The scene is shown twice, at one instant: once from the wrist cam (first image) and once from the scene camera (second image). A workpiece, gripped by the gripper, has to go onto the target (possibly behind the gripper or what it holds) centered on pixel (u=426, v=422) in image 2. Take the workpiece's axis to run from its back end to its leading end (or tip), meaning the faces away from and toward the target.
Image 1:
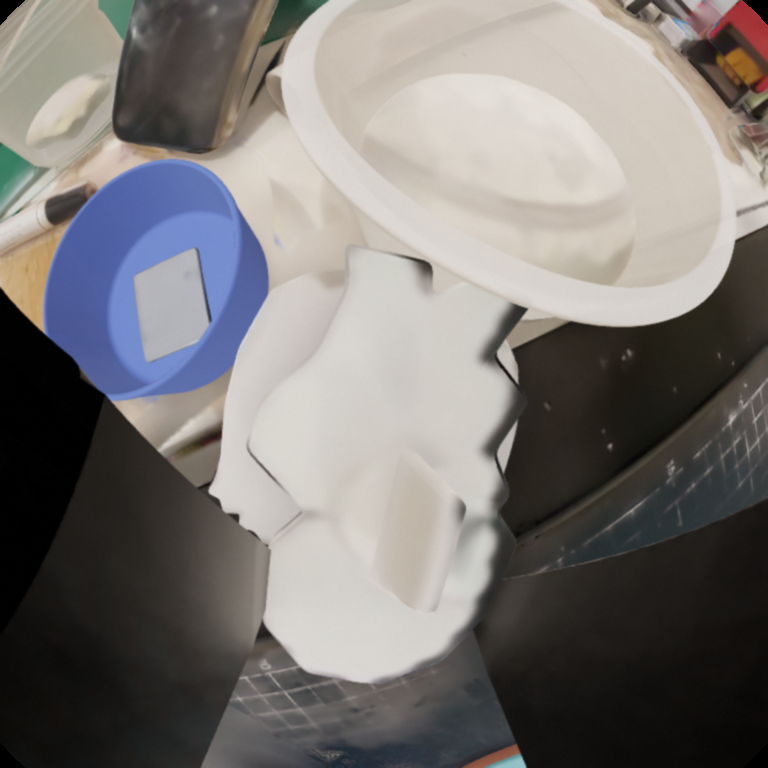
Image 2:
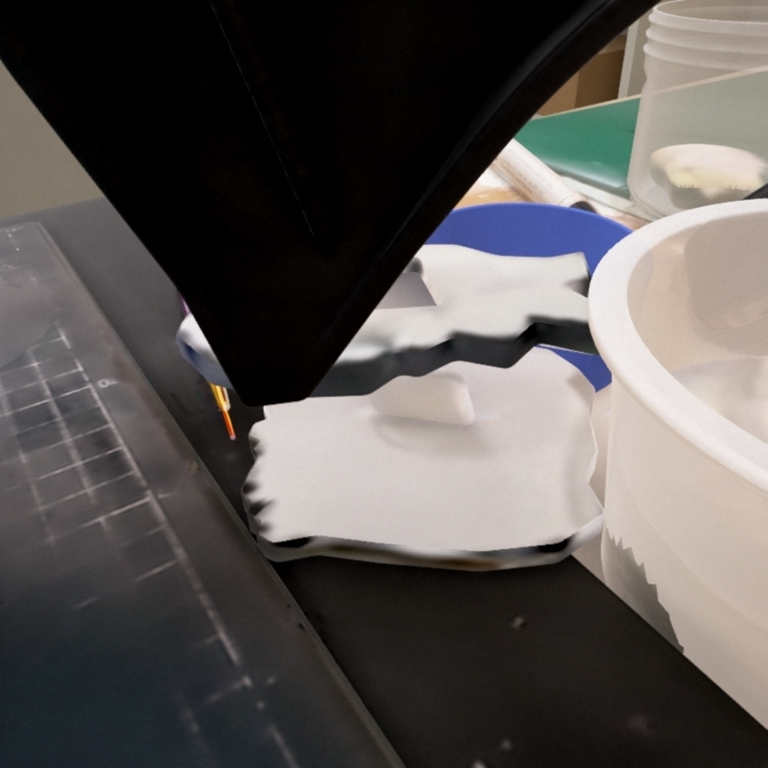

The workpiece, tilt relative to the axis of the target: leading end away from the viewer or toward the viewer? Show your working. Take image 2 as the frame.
If it were straight, the workpiece would be seen about 60° from end-on
It's seen about 58° from end-on
Its back end leans 60 - 58 = 2° toward the viewer, so its leading end points away from the viewer
=> away

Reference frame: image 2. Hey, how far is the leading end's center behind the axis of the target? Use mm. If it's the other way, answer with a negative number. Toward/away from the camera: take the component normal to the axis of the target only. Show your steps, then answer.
Leading end at [389, 322], target at [426, 422]
Gap along the axis ≈ 30.5 mm
Pushed straight on, it lands at [393, 438]
Its miss has a component of 15.8 px toward the viewer
Scale that way ≈ 2.73 px/mm
Offset = 15.8 / 2.73 = 5.8 mm
=> -5.8
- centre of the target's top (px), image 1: [366, 435]
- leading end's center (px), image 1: [387, 503]
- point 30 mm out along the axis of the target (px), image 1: [360, 454]
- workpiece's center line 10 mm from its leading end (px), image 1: [390, 528]
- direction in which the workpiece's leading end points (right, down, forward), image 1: [-0.04, -0.06, 1.00]
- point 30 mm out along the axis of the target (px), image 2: [426, 310]
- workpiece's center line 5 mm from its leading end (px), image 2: [386, 301]
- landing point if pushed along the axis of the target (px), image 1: [383, 468]

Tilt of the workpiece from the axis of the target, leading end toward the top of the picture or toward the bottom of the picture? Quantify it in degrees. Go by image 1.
5 deg up

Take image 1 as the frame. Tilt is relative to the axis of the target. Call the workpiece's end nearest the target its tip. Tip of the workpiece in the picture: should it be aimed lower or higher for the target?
lower
